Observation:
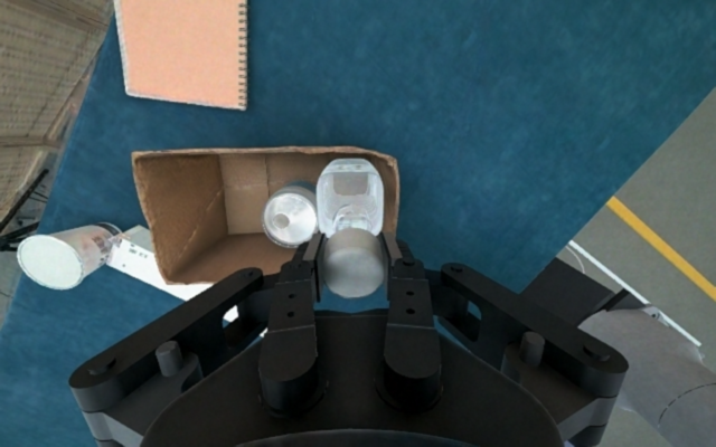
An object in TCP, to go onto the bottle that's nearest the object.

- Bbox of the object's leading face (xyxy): [324, 227, 381, 275]
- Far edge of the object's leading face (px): x=353, y=275
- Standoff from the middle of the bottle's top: 31.9 mm
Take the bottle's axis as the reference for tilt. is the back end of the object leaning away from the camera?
yes
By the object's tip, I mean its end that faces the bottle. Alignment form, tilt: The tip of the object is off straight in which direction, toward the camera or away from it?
The tip is off straight by 9° toward the camera.
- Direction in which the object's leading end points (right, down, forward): [-0.01, -0.46, 0.89]
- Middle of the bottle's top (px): x=352, y=229
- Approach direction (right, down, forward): [-0.02, -0.31, 0.95]
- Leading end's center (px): x=353, y=252
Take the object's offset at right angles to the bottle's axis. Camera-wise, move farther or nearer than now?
Nearer
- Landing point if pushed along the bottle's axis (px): x=352, y=232
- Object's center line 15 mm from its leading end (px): x=353, y=268
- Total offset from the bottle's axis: 2.4 mm
